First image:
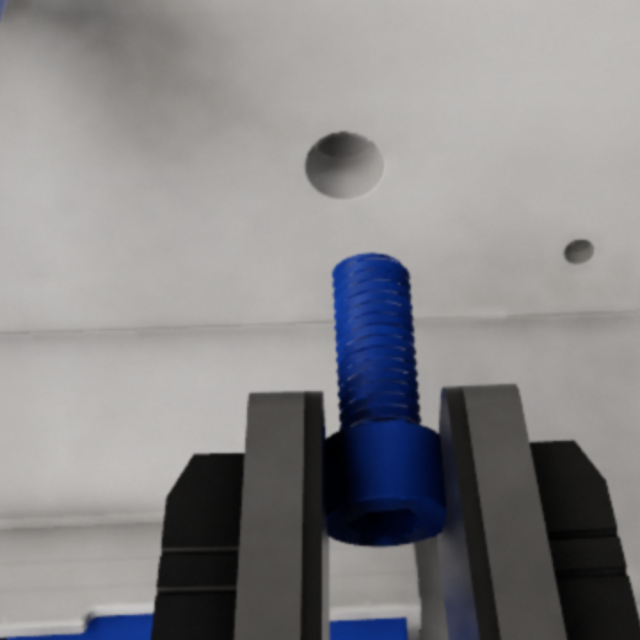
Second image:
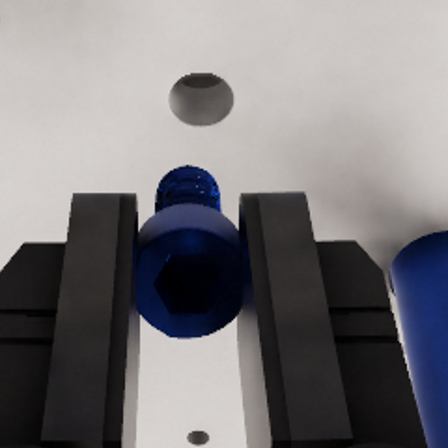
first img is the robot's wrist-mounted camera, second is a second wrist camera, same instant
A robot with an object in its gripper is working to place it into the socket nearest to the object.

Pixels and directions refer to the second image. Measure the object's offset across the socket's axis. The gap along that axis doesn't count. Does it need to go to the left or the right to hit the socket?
right
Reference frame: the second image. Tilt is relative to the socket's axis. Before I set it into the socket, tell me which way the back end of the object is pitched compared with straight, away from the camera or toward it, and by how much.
Toward the camera by 20°
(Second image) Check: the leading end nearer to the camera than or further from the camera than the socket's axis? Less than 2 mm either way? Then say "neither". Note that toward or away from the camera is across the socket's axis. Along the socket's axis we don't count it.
neither
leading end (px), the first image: (370,273)
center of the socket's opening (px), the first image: (344,167)
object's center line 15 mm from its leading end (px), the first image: (378,400)
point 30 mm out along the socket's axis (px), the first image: (357,330)
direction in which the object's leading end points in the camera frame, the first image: [-0.07, -0.89, 0.44]
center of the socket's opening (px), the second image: (201,100)
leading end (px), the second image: (187,195)
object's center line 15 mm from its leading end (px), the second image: (188,238)
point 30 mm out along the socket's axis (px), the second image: (203,244)
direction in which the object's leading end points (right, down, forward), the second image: [0.01, -0.25, 0.97]
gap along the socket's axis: 20.7 mm
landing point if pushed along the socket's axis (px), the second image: (187,100)
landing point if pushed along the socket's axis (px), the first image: (360,166)
